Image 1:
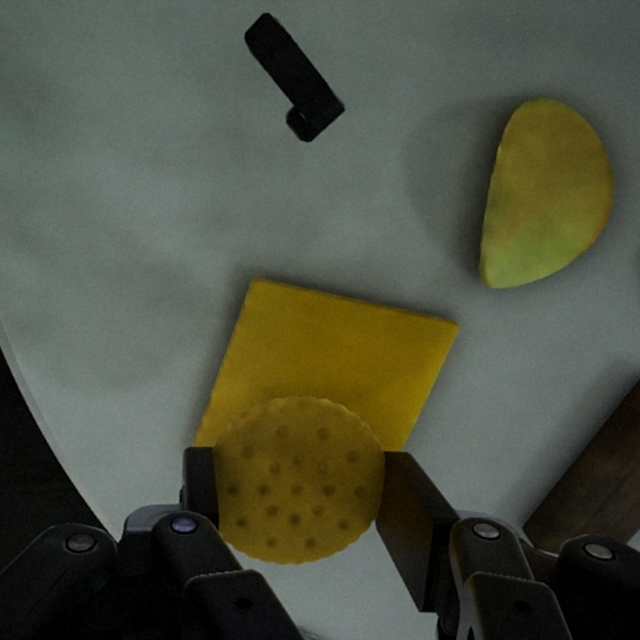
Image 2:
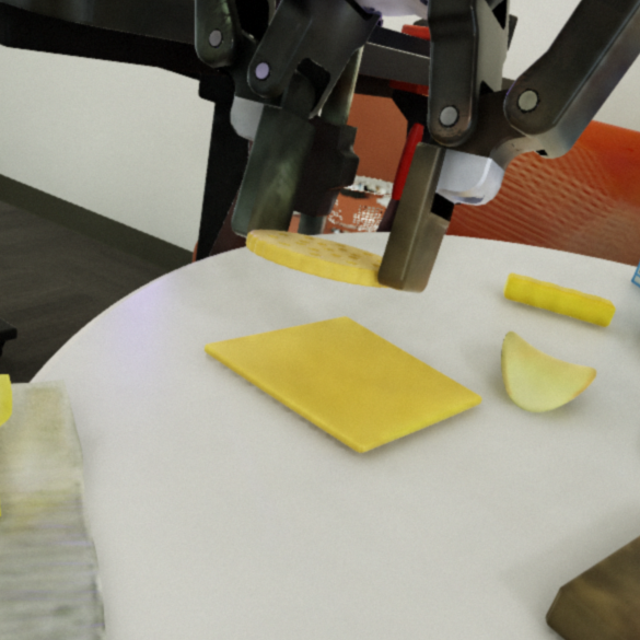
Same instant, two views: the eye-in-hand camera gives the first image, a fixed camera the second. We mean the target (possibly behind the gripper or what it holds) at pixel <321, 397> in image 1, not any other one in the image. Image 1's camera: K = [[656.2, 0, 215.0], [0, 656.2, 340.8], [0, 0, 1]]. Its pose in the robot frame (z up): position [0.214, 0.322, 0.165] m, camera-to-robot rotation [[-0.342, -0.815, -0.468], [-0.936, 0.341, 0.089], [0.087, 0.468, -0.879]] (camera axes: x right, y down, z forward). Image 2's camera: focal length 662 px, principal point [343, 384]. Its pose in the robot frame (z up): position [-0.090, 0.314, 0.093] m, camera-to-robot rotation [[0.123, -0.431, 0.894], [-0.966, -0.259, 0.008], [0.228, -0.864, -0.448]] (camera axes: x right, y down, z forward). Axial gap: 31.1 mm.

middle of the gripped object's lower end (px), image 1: [293, 479]
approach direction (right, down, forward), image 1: [-0.09, -0.47, 0.88]
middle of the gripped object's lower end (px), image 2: [325, 264]
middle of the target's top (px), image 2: [348, 370]
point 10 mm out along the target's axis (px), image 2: [356, 342]
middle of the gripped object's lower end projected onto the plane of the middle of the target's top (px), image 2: [304, 357]
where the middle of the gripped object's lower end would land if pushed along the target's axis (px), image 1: [273, 411]
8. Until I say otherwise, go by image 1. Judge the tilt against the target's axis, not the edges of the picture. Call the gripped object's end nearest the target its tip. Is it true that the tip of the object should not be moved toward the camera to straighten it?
No
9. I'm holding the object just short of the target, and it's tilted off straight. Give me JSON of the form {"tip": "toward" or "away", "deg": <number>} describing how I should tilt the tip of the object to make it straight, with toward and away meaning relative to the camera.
{"tip": "toward", "deg": 8}
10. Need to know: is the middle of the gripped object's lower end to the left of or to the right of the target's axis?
left
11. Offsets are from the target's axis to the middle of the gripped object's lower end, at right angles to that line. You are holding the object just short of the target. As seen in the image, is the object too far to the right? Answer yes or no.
No
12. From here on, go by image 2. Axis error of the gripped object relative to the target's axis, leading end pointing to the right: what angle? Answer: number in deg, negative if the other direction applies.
0
